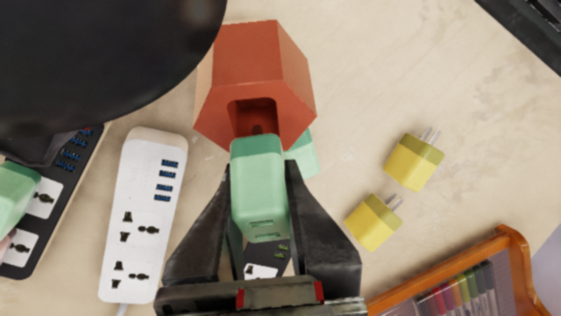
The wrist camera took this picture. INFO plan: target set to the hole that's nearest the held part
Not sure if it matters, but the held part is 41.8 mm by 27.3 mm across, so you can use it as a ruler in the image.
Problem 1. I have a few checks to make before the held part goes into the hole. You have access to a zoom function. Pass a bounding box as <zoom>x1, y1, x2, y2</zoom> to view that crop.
<zoom>150, 40, 390, 280</zoom>
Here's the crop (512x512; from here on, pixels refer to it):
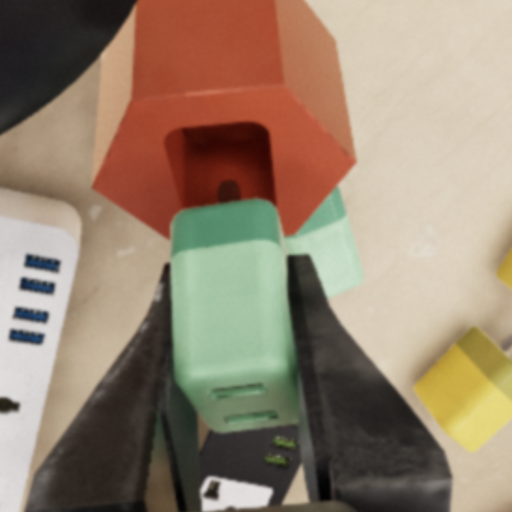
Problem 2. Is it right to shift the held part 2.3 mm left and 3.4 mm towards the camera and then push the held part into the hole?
No. Turn the held part 5° clockwise, as seen from its rear end. Then make that move, and slide it straight in.
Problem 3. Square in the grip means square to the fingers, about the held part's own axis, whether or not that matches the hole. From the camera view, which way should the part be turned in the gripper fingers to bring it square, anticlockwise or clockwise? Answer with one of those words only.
clockwise
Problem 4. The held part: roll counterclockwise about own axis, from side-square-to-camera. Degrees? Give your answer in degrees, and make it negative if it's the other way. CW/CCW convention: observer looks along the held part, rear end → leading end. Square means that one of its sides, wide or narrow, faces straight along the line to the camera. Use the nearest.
+9
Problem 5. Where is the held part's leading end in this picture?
(232, 195)
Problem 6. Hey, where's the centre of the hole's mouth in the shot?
(223, 177)
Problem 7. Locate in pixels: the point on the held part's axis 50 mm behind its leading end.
(241, 359)
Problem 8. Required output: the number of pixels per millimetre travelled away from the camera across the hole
2.3
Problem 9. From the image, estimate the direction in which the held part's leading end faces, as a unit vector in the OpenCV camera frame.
[-0.08, -0.84, 0.53]
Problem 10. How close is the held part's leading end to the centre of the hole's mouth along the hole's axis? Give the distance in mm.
3.9 mm
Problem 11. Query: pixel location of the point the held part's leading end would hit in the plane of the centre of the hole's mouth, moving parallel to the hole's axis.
(232, 184)
